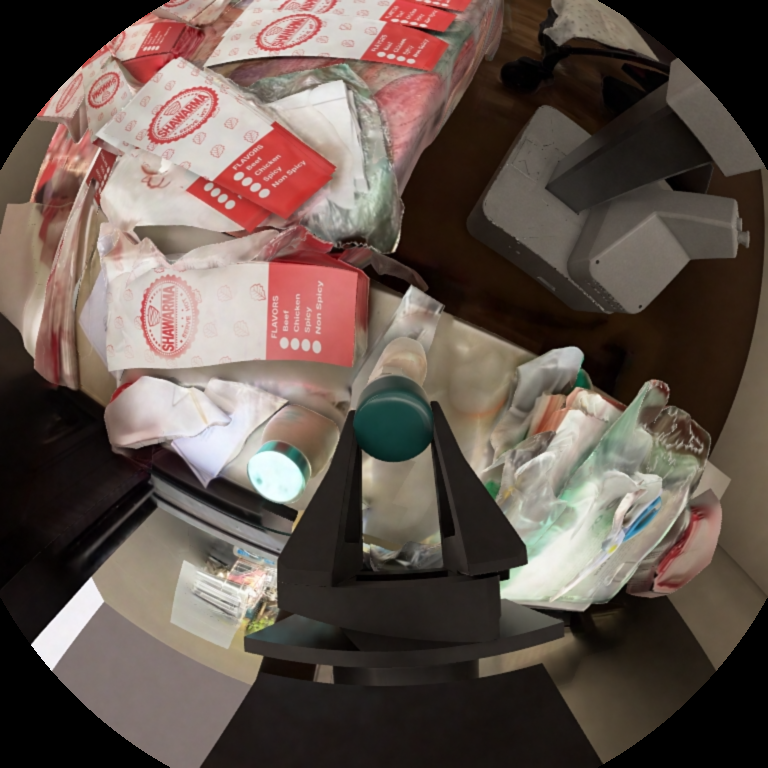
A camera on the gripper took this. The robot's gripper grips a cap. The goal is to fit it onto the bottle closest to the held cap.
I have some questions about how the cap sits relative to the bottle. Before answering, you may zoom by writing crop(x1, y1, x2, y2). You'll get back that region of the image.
crop(310, 350, 460, 500)
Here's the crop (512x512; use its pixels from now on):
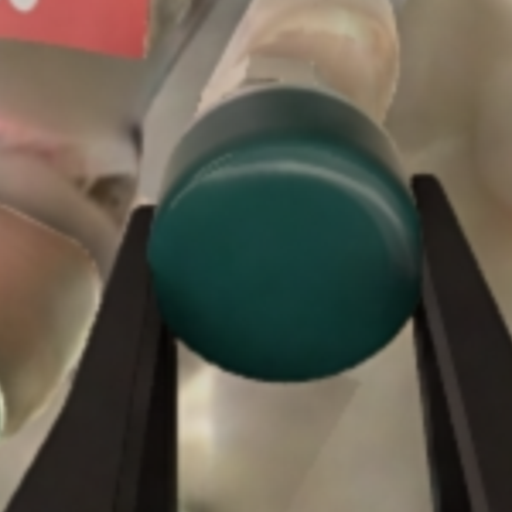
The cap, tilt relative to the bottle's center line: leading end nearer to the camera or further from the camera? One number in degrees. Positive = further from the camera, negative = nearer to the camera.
-5.4
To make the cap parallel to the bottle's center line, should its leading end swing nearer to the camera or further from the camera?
Further
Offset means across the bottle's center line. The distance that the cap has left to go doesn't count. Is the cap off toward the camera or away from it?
toward
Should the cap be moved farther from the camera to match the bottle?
Yes
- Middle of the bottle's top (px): (272, 160)
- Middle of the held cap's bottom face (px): (283, 199)
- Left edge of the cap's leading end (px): (160, 195)
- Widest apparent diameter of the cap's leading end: 247 px
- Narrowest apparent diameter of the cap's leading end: 223 px
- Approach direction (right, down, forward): [0.04, -0.26, 0.97]
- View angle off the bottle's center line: 17.4°
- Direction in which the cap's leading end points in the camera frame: [0.00, -0.35, 0.94]
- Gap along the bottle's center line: 28.3 mm
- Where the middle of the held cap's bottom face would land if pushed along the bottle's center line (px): (285, 143)
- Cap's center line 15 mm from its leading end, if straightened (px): (282, 237)
